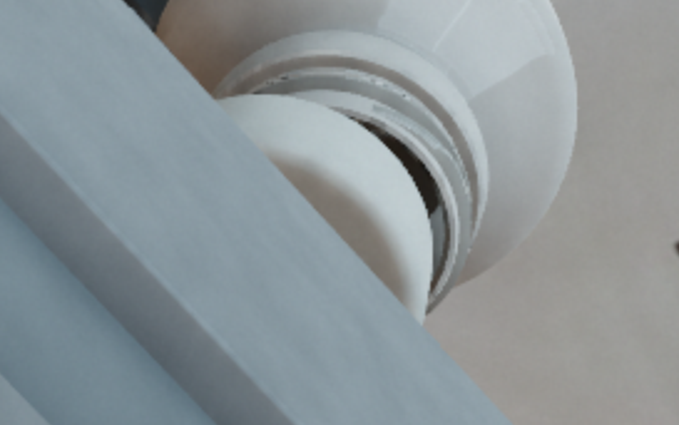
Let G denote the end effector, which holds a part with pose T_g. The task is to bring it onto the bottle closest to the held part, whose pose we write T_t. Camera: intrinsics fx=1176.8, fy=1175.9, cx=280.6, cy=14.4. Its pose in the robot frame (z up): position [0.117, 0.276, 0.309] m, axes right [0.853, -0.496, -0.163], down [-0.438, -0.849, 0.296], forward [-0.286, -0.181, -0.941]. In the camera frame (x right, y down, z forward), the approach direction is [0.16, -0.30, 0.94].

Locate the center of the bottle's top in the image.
(321, 229)
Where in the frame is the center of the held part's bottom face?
(272, 242)
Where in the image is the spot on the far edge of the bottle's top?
(285, 340)
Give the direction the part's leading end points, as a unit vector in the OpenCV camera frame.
[0.18, -0.29, 0.94]
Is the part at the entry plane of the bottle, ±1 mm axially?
No
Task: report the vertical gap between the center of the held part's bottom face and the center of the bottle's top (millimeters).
3.2 mm
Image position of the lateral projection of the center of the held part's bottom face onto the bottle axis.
(318, 242)
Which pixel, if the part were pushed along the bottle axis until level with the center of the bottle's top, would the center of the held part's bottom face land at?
(277, 230)
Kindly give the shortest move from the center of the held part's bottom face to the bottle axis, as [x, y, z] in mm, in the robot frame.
[5.1, -2.3, 0.0]
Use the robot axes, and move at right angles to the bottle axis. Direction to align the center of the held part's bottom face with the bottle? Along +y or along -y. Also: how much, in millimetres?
-y, 2.3 mm
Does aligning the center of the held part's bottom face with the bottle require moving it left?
No
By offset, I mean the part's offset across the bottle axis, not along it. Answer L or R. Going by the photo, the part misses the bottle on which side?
L
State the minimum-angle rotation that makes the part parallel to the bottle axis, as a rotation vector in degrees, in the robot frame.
[1, 1, 0]
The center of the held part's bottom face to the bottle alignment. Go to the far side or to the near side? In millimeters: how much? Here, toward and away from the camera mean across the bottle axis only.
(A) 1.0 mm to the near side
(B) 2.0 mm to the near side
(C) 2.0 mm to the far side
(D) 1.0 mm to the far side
B
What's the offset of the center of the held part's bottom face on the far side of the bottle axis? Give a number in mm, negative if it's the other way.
+2.0
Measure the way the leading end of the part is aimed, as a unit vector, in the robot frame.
[0.01, -0.02, -1.00]
